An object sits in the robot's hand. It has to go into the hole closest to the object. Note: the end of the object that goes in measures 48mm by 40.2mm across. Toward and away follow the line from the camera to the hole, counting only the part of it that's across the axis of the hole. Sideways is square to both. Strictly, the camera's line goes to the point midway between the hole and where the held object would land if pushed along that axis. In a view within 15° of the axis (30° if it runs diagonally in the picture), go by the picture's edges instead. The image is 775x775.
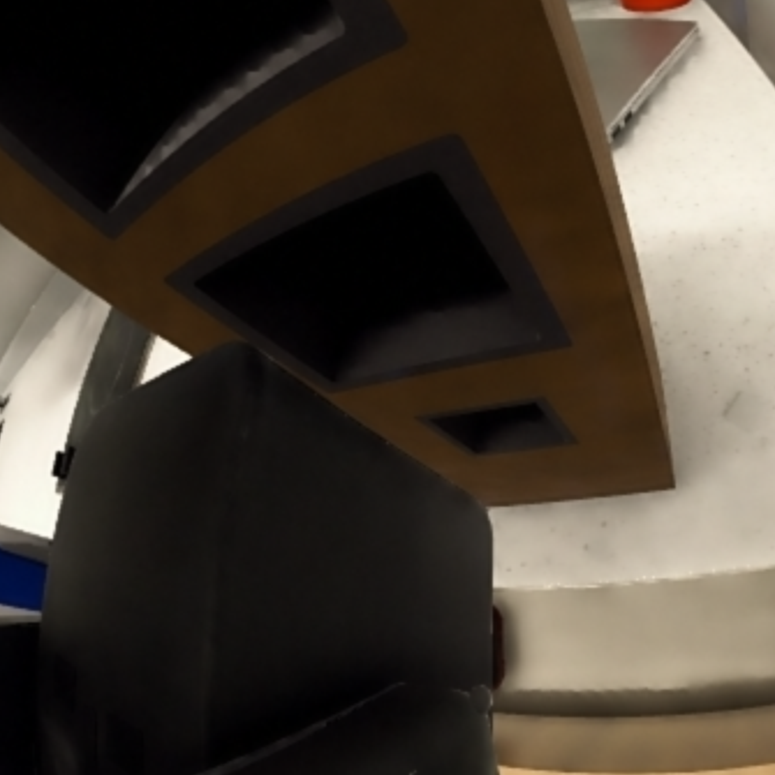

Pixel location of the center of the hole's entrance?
(364, 307)
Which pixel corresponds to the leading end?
(273, 448)
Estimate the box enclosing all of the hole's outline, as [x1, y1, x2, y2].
[191, 168, 542, 383]
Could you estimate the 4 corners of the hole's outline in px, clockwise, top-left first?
(191, 283), (435, 168), (542, 340), (333, 383)
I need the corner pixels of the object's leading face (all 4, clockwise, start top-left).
(95, 404), (253, 321), (474, 485), (285, 502)
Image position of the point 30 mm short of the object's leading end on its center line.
(242, 683)
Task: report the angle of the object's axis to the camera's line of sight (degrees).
71 degrees
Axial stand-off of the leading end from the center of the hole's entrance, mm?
27.5 mm
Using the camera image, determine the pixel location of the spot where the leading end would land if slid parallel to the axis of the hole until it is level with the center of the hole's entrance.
(312, 278)
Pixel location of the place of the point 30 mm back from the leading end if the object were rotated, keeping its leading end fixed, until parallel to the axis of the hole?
(256, 683)
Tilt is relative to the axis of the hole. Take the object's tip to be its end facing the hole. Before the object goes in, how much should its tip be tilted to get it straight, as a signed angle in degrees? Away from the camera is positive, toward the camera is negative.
-3°
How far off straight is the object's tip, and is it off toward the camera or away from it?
3°, away from the camera
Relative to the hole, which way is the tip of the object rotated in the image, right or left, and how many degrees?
Right, 3 degrees
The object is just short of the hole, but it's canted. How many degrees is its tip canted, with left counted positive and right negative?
-3°
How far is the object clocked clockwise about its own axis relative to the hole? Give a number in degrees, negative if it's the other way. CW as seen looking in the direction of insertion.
-1
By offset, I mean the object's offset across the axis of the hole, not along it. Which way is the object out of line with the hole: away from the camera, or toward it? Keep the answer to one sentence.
It is out of line toward the camera.
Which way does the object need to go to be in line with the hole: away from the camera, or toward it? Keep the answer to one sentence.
It needs to go away from the camera.
